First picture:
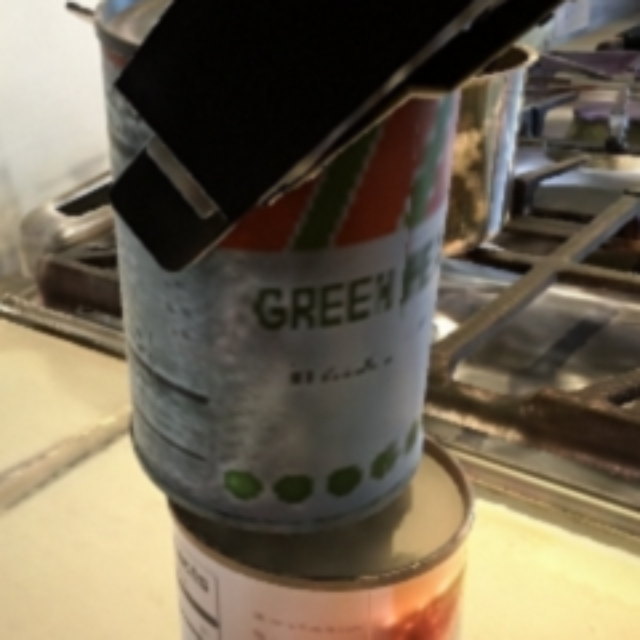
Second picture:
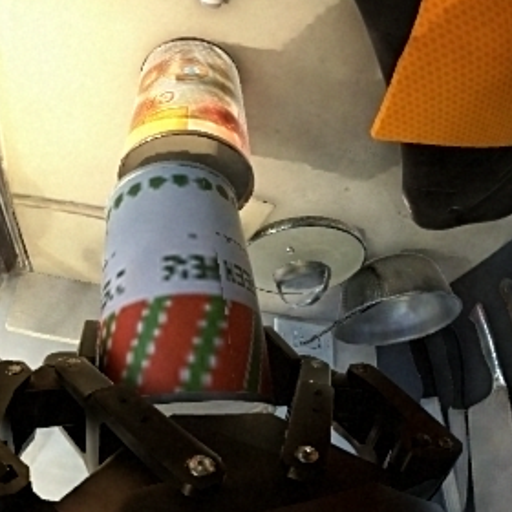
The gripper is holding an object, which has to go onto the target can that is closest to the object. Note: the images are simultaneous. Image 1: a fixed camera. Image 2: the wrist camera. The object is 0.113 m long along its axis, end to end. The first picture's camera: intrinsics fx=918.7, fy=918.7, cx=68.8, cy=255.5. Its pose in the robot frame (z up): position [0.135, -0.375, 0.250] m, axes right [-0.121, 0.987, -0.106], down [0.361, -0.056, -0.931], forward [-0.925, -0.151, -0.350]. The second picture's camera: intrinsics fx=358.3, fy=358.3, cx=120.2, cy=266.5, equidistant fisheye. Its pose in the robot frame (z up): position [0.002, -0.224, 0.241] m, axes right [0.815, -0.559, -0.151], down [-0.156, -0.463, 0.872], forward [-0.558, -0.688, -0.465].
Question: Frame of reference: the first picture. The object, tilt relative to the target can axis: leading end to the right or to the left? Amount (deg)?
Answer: left, 2 degrees
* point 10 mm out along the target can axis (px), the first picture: [312, 445]
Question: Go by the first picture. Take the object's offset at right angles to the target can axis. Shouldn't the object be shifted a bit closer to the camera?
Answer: Yes
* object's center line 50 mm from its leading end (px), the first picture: [273, 264]
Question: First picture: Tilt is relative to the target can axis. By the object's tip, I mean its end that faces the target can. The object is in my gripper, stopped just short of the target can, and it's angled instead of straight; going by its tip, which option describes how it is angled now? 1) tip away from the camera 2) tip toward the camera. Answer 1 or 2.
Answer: 1
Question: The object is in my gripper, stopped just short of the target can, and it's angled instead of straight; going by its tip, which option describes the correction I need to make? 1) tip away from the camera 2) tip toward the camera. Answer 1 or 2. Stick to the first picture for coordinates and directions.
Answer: 2
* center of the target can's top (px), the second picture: [185, 185]
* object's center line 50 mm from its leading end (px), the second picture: [178, 288]
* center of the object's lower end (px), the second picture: [171, 212]
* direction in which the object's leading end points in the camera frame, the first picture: [0.10, 0.86, 0.50]
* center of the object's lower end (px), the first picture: [271, 425]
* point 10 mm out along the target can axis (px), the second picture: [184, 199]
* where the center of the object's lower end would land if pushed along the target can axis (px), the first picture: [272, 451]
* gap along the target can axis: 8.1 mm
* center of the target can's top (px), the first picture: [313, 479]
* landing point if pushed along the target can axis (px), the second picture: [172, 201]
